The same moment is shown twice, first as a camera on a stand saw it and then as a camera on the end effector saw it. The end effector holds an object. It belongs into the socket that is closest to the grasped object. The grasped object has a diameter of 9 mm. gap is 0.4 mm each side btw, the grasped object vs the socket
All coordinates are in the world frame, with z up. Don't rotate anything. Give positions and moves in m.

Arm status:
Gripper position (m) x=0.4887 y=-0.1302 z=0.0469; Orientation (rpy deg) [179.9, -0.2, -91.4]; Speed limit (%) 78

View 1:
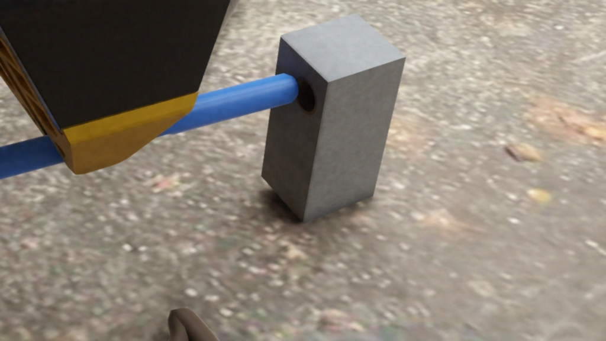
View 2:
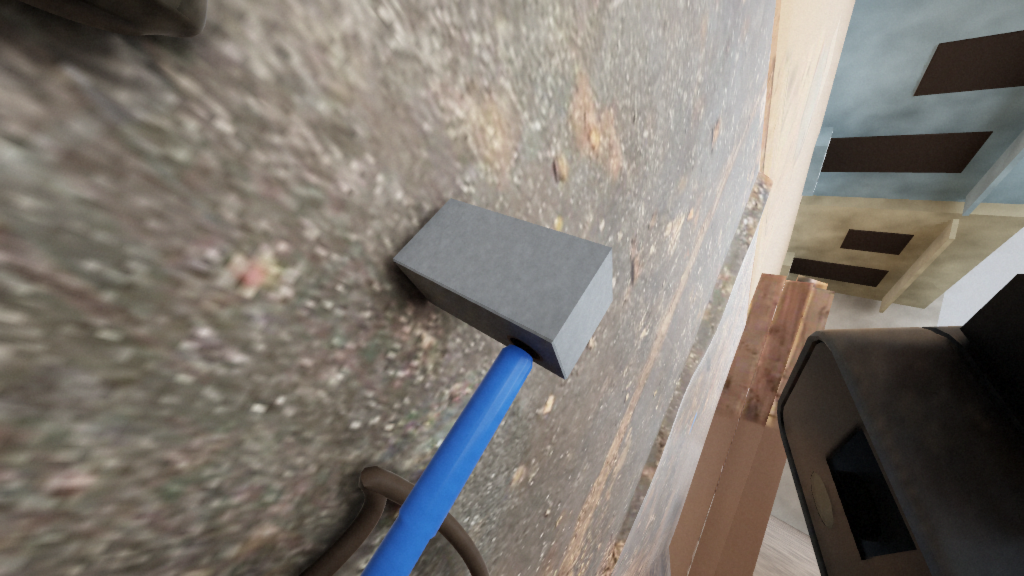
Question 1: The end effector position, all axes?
x=0.4887 y=-0.1302 z=0.0469
